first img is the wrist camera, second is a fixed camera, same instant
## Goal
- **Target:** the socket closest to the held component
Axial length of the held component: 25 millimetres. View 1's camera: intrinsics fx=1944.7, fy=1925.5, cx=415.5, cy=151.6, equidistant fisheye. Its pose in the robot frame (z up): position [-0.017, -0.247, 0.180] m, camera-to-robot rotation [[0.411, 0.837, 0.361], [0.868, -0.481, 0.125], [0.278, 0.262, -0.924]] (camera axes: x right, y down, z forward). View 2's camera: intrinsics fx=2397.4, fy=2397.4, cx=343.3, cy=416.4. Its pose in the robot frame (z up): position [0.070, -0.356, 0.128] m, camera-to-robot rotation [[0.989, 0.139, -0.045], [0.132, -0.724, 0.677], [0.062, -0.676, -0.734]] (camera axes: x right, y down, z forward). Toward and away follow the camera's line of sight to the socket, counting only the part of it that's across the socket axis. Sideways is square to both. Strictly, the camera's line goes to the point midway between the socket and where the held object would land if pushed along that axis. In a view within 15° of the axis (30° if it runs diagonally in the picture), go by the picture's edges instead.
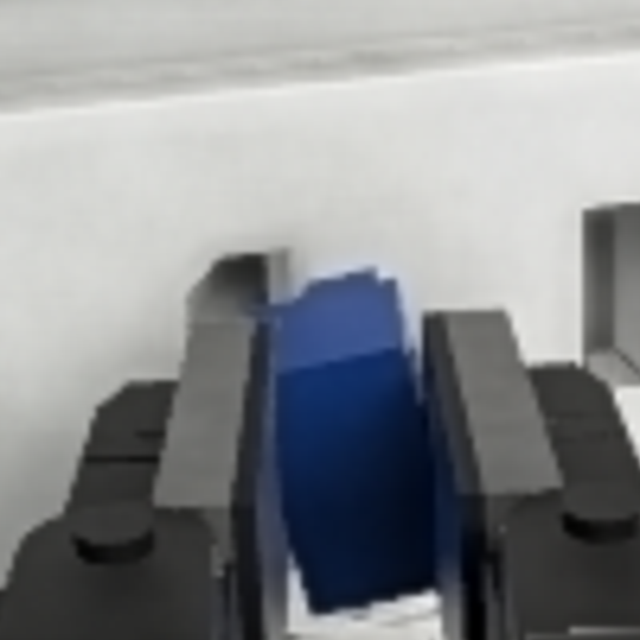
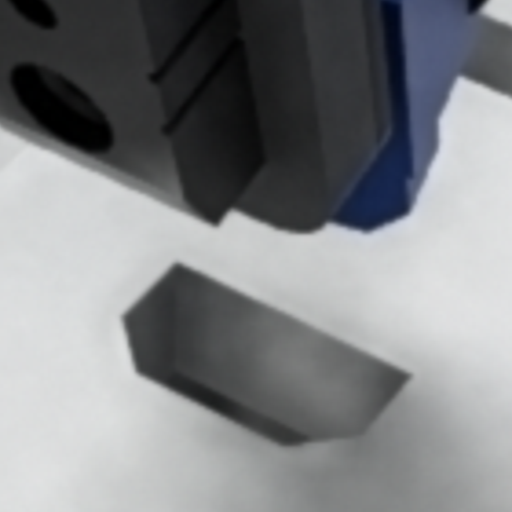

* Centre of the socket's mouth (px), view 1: x=240, y=350
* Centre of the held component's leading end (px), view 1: x=351, y=362
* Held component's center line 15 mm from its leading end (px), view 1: x=354, y=431
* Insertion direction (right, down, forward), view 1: [-0.28, -0.26, 0.92]
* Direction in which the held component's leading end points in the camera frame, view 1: [-0.05, -0.27, 0.96]
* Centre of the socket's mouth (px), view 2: x=251, y=361
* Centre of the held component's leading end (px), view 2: x=298, y=160
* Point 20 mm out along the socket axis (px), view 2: x=263, y=128
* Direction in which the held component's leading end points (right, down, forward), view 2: [0.07, 0.52, 0.85]
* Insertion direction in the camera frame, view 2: [-0.06, 0.68, 0.73]
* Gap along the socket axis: 10.8 mm
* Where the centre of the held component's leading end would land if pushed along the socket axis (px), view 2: x=291, y=280
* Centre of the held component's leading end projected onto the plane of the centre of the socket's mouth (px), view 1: x=322, y=321
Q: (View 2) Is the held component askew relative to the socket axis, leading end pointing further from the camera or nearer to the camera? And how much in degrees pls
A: 11° further
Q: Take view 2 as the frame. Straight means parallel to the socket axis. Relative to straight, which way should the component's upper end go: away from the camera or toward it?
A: Its upper end should go away from the camera.
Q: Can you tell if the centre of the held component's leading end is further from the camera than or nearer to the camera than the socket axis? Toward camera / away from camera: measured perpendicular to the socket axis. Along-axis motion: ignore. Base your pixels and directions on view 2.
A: Further
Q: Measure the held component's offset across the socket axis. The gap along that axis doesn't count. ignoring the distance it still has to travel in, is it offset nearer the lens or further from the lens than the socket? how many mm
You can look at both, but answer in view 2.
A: further from the lens, 7.8 mm
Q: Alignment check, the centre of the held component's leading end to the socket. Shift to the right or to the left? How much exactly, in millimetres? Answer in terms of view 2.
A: 2.3 mm left
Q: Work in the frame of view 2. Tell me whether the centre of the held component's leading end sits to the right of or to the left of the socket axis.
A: Right
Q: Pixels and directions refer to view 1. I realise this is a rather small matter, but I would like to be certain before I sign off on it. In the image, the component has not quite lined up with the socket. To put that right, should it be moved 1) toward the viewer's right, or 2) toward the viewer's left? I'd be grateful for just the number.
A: 2
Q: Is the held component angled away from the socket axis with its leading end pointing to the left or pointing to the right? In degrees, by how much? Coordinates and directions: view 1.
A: 12° right
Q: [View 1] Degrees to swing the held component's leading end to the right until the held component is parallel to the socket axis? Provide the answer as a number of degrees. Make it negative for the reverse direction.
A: -12
